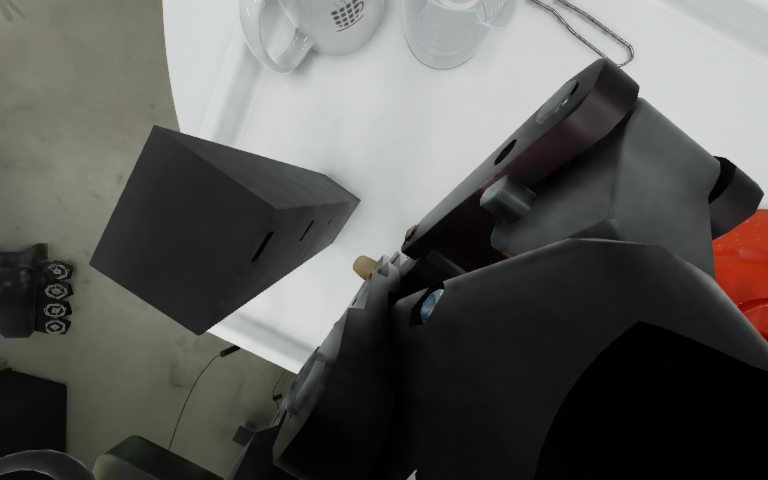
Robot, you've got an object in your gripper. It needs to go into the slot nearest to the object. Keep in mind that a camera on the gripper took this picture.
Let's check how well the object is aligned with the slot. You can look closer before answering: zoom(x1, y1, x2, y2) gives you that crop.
zoom(280, 200, 380, 300)
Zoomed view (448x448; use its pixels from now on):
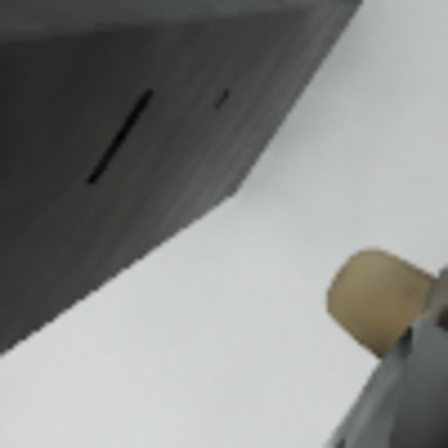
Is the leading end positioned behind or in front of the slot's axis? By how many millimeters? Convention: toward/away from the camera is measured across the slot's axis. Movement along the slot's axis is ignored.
Can't tell exactly from this view: somewhere between 7 mm in front and 3 mm behind. I'd look again from closer, or from another side.
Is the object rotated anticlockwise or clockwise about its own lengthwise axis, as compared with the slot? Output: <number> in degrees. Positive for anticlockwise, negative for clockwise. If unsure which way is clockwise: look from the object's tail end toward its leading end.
-16
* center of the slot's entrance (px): (120, 137)
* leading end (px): (338, 270)
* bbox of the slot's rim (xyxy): [82, 87, 157, 188]
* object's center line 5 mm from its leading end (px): (374, 296)
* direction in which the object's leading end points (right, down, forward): [-0.81, -0.58, -0.06]
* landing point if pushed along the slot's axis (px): (125, 124)
